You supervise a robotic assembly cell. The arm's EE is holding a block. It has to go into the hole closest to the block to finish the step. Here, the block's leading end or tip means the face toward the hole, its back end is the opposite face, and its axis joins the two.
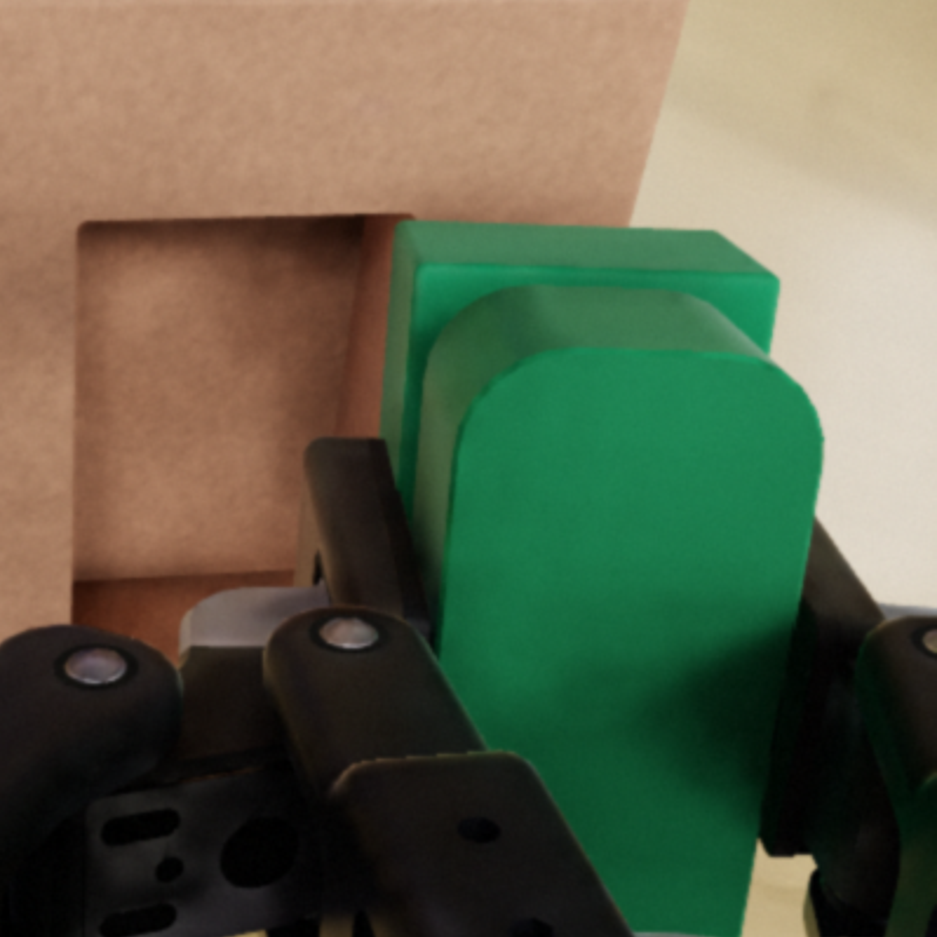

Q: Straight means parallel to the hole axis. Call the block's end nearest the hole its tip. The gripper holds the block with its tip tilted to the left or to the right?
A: The tip is tilted to the right.
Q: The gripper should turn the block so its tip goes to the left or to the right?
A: So the tip goes to the left.
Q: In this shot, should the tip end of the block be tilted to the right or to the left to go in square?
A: It should be tilted to the left.
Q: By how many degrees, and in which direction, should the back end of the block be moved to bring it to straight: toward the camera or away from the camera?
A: 23.4°, away from the camera
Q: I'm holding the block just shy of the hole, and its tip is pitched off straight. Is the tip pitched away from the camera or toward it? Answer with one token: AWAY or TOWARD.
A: AWAY
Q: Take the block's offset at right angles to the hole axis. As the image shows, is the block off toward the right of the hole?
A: Yes
